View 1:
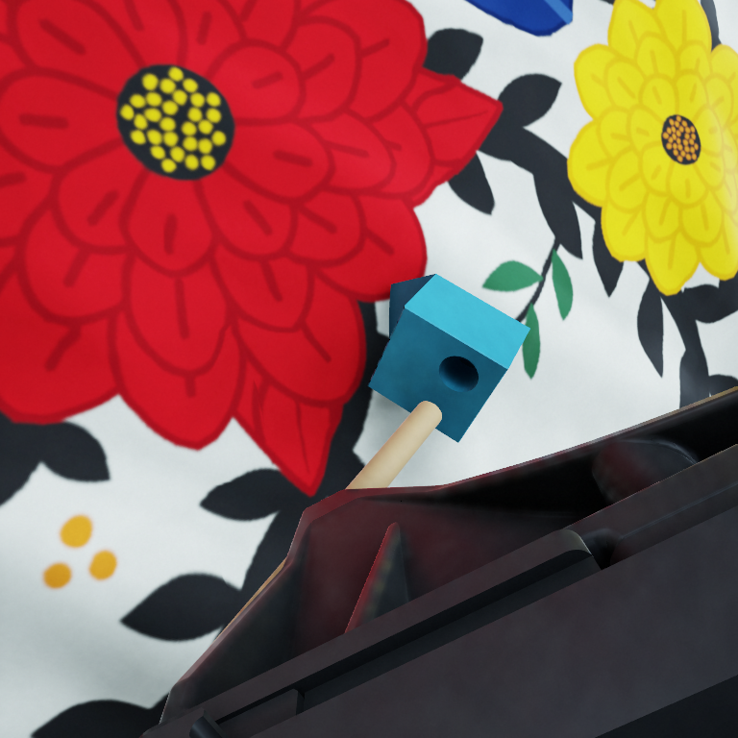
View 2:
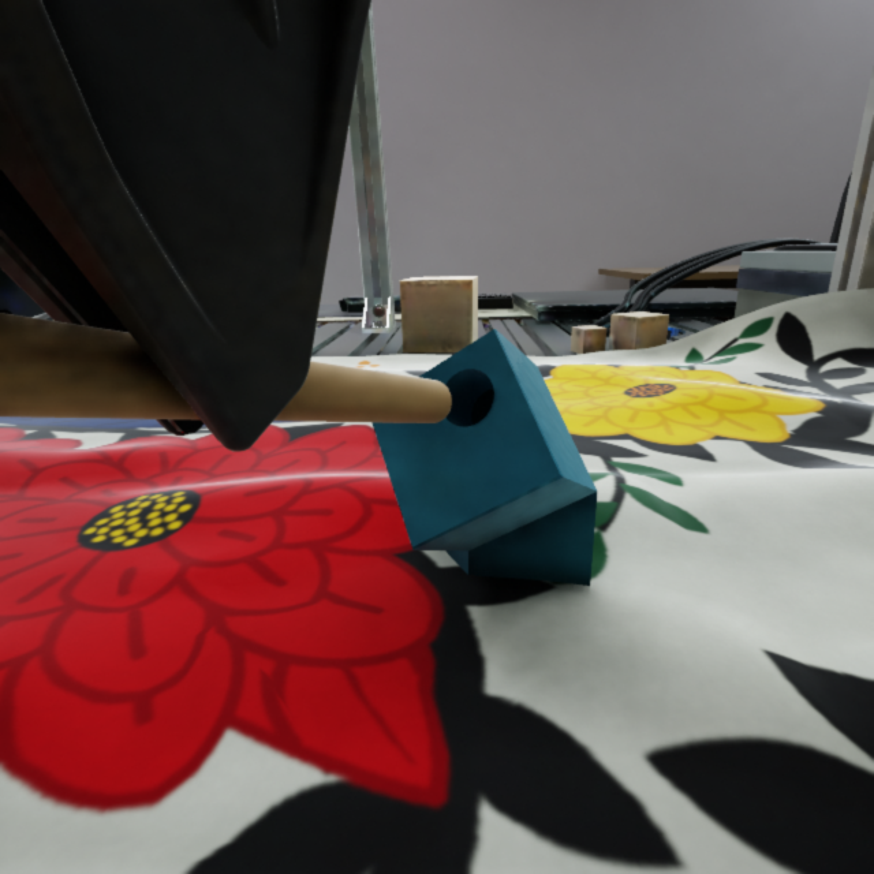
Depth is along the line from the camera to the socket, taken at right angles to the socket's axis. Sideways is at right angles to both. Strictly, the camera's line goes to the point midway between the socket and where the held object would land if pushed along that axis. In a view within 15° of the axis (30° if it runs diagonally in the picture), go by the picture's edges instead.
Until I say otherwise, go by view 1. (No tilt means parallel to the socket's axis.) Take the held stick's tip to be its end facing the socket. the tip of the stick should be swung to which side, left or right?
left
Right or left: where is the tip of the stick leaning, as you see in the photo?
right
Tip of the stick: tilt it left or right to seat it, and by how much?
Left by 5°
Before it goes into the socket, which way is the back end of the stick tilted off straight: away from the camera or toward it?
The back end is tilted 11° away from the camera.
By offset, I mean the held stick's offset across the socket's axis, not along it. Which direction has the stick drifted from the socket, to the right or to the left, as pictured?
It has drifted to the left.
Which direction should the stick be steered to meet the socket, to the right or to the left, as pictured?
It should be steered to the right.
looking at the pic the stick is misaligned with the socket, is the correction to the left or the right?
to the right
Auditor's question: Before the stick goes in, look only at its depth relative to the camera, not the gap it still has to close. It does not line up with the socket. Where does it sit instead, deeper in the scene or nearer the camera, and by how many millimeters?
Deeper in the scene, 5 mm
